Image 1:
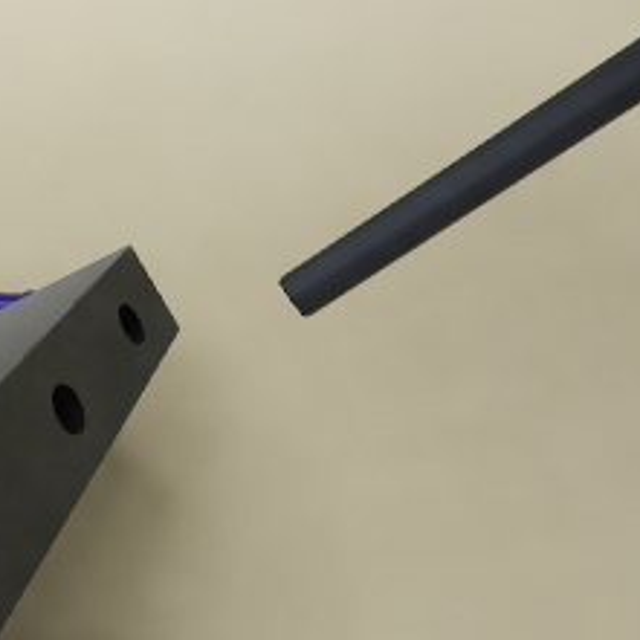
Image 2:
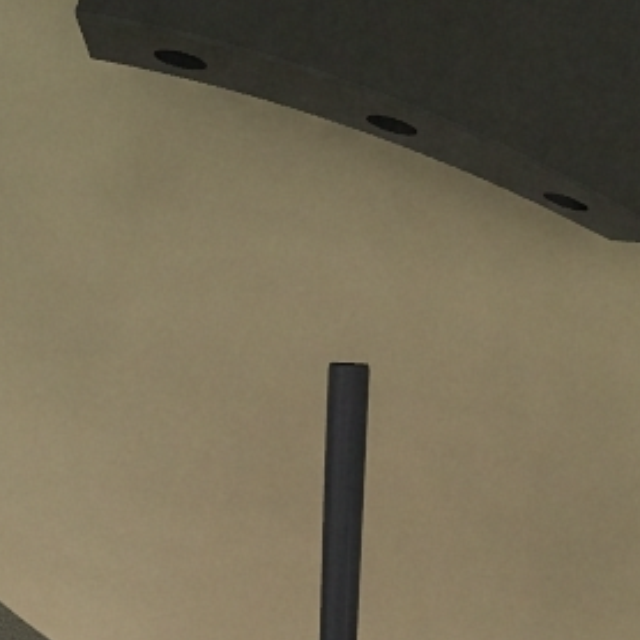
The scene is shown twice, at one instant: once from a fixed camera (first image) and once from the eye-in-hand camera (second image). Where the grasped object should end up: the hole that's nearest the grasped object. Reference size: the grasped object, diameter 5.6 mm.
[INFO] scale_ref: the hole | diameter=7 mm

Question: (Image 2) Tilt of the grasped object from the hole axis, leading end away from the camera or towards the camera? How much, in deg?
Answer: Away, 4°

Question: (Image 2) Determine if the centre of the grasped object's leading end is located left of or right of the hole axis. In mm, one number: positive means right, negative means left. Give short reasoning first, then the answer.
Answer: Leading end at (349, 363), hole at (391, 125)
Gap along the axis ≈ 32.6 mm
Pushed straight in, it lands at (420, 134)
Its miss has a component of 29.6 px right
Scale that way ≈ 7.64 px/mm
Offset = 29.6 / 7.64 = 3.9 mm
Answer: 3.9

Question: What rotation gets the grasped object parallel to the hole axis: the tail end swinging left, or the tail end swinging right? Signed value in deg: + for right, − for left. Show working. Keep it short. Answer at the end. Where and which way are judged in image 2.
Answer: Leading end at (349, 363)
30 mm back along its center line: (340, 578)
If it were straight, that would be at (291, 565)
The difference has a component of 50.1 px right
At about 6.96 px/mm, that's 50.1 / 6.96 = 7.2 mm
Its tail end leans asin(7.2 / 30) = 14° that way, so its leading end points left
Answer: -14
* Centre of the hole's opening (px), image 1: (69, 409)
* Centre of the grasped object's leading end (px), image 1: (291, 299)
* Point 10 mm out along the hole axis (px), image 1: (130, 384)
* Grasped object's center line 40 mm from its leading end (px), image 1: (613, 88)
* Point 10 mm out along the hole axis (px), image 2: (370, 193)
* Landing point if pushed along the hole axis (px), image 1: (74, 389)
